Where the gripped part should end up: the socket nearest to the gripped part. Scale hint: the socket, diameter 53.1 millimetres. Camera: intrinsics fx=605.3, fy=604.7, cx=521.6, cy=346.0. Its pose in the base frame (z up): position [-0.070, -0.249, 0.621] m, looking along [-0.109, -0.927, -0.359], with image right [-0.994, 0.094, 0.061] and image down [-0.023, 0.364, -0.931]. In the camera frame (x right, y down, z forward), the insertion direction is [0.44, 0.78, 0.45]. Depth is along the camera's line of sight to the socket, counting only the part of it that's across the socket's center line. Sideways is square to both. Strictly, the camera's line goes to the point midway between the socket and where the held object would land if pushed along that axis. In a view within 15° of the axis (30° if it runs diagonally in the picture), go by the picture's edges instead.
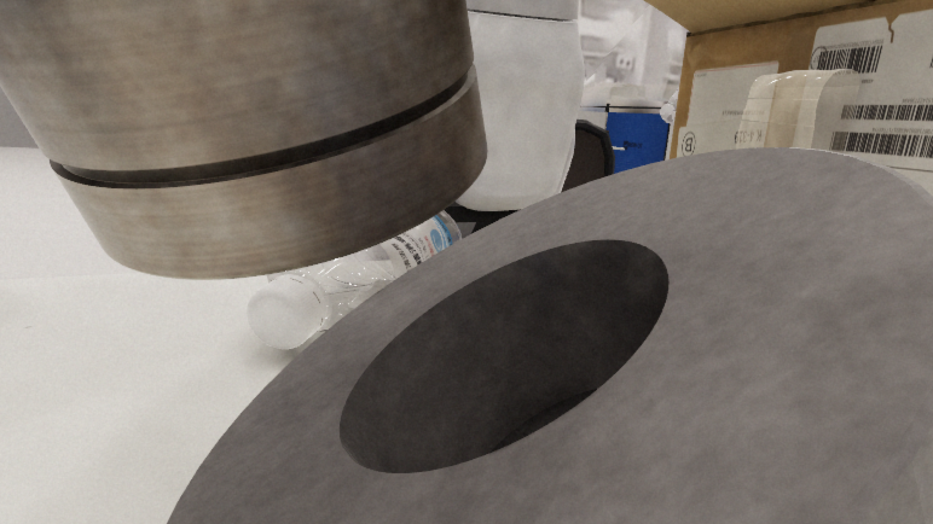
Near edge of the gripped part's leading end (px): (324, 265)
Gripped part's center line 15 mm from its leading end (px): (263, 64)
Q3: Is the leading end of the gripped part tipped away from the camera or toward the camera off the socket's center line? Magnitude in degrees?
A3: 16° away
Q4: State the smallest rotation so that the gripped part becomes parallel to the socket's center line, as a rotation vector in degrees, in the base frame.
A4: [10, 18, -8]
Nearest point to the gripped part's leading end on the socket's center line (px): (379, 142)
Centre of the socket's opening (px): (494, 337)
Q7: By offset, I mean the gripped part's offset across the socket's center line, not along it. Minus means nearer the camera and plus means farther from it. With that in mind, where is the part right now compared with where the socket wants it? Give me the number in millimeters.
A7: +10.4 mm
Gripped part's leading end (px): (304, 179)
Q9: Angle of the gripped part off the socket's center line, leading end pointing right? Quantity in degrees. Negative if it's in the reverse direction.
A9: -15
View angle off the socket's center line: 65°
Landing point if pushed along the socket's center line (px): (420, 352)
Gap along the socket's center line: 31.2 mm
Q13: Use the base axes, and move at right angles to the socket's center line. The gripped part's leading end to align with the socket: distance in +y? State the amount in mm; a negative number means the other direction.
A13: 8.0
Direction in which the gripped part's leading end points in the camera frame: [0.11, 0.77, 0.63]
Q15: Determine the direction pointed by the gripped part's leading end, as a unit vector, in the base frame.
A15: [-0.19, -0.30, -0.94]
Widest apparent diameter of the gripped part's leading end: 395 px
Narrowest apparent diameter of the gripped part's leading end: 144 px
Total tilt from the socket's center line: 22°
